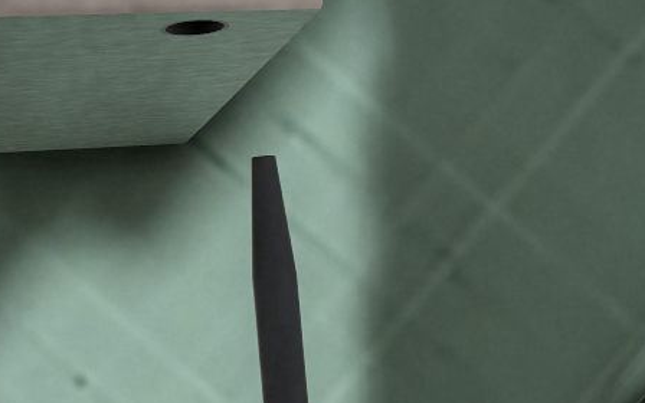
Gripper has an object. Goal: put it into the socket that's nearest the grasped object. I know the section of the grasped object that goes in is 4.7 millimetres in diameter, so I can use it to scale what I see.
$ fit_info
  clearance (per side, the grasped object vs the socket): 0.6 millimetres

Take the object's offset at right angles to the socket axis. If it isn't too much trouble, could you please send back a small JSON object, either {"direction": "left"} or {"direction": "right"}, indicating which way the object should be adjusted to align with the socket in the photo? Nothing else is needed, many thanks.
{"direction": "left"}
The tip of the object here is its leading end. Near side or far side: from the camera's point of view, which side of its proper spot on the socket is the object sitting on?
Far side
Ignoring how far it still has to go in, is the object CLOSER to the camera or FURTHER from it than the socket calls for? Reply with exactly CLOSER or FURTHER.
FURTHER
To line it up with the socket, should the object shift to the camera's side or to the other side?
the camera's side
